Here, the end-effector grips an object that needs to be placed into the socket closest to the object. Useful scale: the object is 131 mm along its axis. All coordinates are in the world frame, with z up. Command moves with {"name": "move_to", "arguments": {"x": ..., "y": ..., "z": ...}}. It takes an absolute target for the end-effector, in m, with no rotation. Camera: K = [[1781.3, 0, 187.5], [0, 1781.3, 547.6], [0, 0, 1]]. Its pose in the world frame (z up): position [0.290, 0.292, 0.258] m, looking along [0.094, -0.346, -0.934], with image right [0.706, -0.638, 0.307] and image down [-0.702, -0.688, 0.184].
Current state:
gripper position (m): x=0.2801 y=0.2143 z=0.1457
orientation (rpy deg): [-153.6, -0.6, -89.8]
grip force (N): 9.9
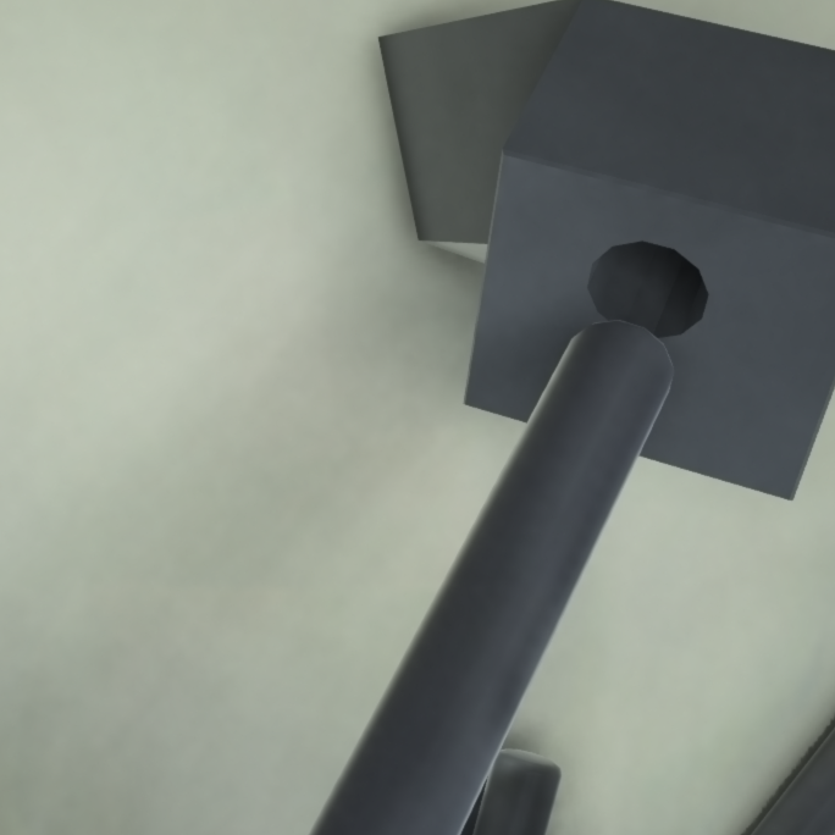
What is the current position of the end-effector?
x=0.2801 y=0.2143 z=0.1457

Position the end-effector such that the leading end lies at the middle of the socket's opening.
{"name": "move_to", "arguments": {"x": 0.2920, "y": 0.2111, "z": 0.1318}}
